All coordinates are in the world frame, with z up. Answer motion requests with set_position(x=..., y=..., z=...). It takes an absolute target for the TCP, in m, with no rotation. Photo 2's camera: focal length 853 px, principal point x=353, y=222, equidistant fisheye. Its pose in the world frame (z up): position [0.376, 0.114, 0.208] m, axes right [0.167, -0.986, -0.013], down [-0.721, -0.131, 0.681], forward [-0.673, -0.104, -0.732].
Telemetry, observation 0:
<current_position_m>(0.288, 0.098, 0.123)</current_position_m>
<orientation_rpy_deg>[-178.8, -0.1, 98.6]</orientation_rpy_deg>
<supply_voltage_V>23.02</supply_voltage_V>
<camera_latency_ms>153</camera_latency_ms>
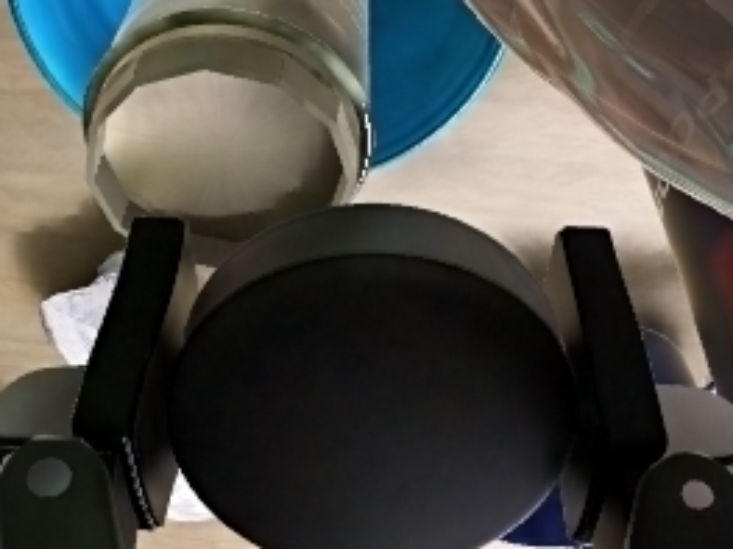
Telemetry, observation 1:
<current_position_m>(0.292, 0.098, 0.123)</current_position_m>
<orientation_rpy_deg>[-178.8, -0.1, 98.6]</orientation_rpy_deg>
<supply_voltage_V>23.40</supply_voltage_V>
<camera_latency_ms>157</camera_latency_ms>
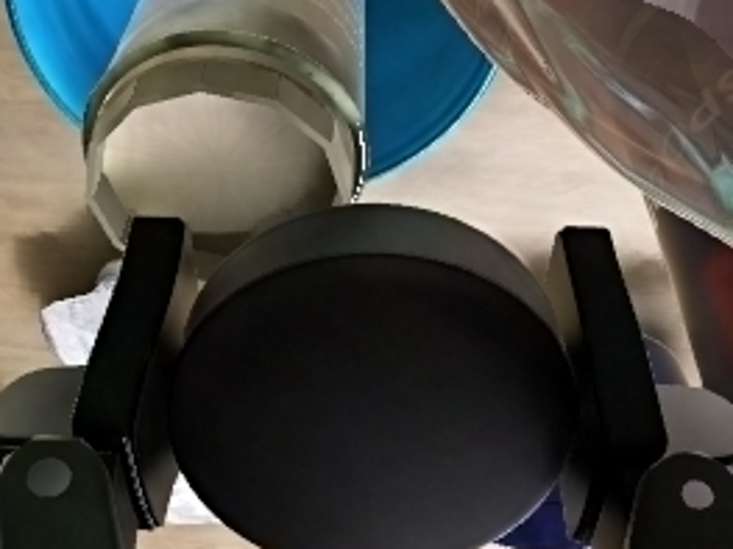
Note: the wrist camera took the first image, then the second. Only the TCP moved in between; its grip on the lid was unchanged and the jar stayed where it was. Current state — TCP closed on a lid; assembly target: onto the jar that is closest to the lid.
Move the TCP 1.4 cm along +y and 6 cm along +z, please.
set_position(x=0.292, y=0.112, z=0.183)
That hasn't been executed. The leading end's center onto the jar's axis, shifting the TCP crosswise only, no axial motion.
set_position(x=0.288, y=0.123, z=0.123)
